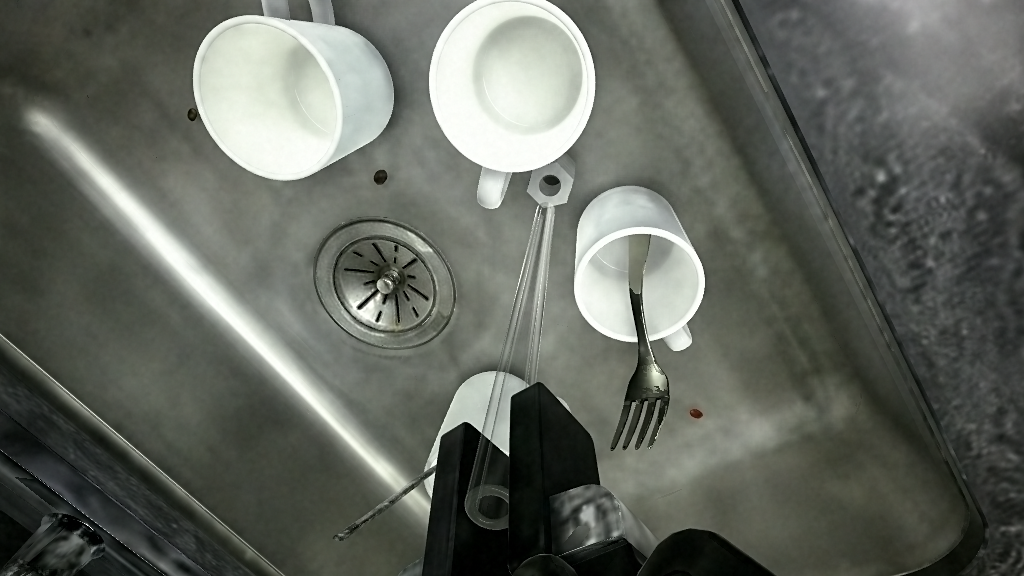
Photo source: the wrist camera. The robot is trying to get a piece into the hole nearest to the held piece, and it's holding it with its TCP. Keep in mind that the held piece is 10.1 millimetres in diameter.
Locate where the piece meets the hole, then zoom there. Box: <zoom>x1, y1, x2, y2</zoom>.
<zoom>500, 150, 600, 250</zoom>
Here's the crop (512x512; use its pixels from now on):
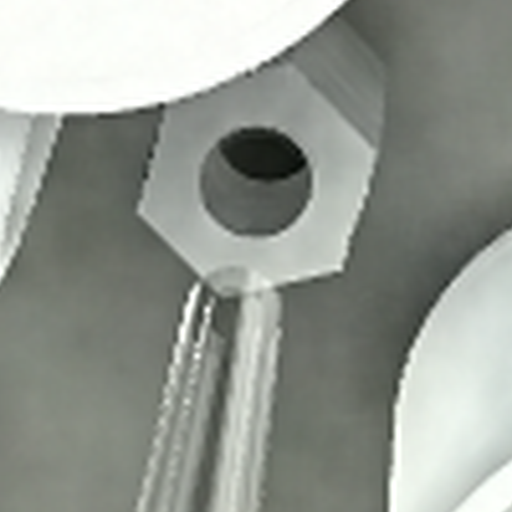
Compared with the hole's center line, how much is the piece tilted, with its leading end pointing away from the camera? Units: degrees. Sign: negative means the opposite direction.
3
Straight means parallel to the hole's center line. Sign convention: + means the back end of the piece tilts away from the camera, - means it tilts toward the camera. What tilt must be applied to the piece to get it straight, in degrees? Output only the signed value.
+3
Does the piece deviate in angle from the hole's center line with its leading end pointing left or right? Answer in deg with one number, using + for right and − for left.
-1
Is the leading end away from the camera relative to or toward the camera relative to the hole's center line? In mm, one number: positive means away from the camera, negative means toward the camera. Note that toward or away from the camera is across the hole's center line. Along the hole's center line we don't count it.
7.8
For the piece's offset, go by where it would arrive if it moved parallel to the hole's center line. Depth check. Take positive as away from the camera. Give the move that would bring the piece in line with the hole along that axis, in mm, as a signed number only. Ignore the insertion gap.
-7.8
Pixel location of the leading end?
(234, 313)
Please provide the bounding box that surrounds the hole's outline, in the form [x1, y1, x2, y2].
[199, 127, 311, 237]
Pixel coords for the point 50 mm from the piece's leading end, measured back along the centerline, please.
(209, 452)
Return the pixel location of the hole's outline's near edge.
(268, 128)
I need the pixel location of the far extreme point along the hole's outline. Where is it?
(243, 236)
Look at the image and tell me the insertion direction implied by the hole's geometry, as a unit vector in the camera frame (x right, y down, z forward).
[0.13, -0.44, 0.89]
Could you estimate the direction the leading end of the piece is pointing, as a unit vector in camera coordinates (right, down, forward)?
[0.11, -0.39, 0.92]
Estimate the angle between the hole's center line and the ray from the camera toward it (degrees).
15°
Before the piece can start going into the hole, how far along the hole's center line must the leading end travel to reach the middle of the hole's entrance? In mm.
Hard to tell from nearly end-on: probably 7 to 38 mm. A side view would settle it.
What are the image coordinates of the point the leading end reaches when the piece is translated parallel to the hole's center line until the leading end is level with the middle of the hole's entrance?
(249, 249)
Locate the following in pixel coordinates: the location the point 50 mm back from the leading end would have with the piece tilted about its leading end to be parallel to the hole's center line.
(195, 480)
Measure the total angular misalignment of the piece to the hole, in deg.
3°
